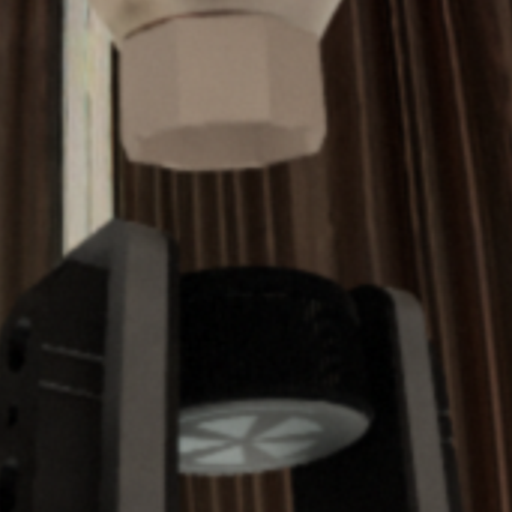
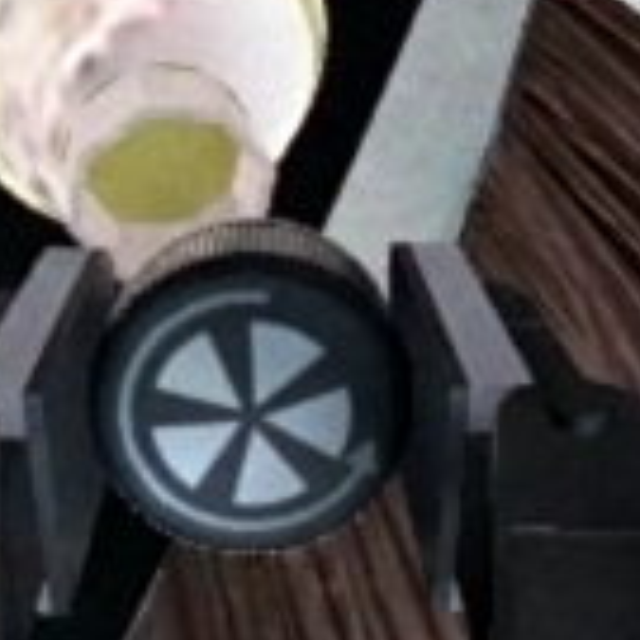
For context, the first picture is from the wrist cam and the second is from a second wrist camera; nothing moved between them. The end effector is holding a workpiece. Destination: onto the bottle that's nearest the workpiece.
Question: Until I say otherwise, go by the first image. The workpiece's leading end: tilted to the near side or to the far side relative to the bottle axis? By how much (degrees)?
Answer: 22.3° to the far side

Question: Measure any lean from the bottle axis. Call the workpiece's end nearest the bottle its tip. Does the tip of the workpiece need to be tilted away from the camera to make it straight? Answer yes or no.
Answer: no

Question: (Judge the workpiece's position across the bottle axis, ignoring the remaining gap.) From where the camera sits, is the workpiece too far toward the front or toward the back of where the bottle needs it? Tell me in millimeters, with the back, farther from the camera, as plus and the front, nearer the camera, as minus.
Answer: +10 mm

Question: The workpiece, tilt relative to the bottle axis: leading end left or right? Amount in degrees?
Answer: 2.0° left
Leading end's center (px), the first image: (231, 323)
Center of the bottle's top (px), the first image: (223, 147)
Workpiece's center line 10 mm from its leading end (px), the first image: (238, 395)
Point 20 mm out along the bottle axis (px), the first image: (233, 311)
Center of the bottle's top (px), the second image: (171, 200)
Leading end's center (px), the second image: (251, 359)
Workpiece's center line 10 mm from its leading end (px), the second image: (251, 393)
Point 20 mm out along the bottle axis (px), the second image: (196, 295)
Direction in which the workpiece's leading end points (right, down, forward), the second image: [0.06, -0.18, 0.98]
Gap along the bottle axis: 21 mm
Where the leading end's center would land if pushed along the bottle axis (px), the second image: (218, 256)
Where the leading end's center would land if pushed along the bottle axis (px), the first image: (221, 166)
